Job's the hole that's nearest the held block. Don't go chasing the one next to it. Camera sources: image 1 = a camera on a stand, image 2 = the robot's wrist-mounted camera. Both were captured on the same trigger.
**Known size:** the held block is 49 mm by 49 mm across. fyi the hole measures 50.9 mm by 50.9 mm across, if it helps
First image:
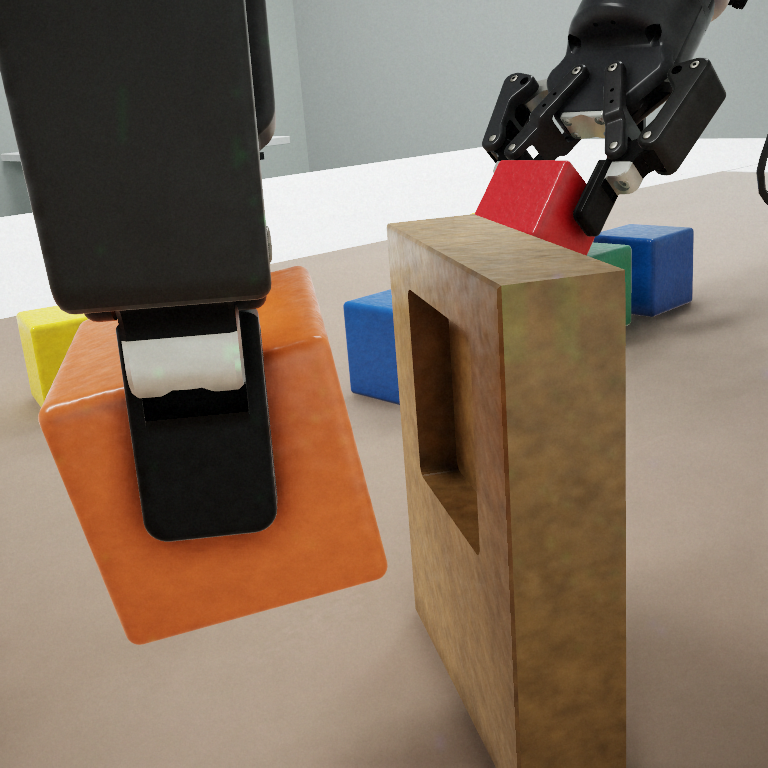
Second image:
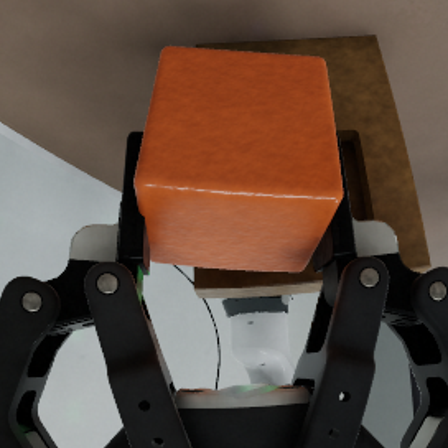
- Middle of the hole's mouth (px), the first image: (441, 413)
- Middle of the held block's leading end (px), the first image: (346, 409)
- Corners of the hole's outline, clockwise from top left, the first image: (407, 287), (468, 333), (480, 559), (420, 474)
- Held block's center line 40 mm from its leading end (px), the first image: (146, 463)
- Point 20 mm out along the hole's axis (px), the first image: (358, 426)
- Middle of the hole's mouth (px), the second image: (307, 188)
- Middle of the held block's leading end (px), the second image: (229, 204)
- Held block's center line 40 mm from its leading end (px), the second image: (240, 132)
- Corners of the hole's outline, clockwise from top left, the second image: (241, 136), (358, 129), (377, 241), (246, 253)
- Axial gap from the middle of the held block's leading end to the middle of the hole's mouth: 27.1 mm
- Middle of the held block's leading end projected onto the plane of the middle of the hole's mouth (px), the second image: (231, 228)
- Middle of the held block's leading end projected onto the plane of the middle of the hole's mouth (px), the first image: (479, 390)

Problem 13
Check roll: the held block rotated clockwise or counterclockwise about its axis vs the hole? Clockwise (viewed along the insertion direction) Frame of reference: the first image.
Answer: Clockwise

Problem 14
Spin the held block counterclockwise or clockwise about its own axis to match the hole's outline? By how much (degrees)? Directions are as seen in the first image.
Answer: Counterclockwise, 5°

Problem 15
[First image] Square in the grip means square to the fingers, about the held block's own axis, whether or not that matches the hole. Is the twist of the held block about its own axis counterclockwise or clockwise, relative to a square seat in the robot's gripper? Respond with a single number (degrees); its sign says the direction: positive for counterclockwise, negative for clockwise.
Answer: -5

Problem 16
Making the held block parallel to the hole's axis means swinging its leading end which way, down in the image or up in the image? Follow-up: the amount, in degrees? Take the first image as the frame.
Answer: Down, 7°

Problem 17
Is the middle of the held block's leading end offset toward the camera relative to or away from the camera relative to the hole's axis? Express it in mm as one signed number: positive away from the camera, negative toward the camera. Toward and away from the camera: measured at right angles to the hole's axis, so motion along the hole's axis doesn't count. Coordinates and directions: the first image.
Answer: -34.1

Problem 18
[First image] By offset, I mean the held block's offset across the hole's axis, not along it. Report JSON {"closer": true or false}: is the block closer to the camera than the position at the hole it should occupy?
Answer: {"closer": true}

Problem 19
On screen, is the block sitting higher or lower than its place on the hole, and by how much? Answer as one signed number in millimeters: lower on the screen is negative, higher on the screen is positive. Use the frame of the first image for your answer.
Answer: +3.8 mm

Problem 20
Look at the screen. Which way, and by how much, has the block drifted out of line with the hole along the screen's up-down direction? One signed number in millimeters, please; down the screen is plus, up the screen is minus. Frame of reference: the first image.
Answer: -3.8 mm

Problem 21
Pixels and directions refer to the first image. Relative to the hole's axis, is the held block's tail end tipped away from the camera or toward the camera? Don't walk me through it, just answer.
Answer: Away

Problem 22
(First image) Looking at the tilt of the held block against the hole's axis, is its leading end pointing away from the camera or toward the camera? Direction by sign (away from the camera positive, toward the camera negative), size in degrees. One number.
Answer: -8
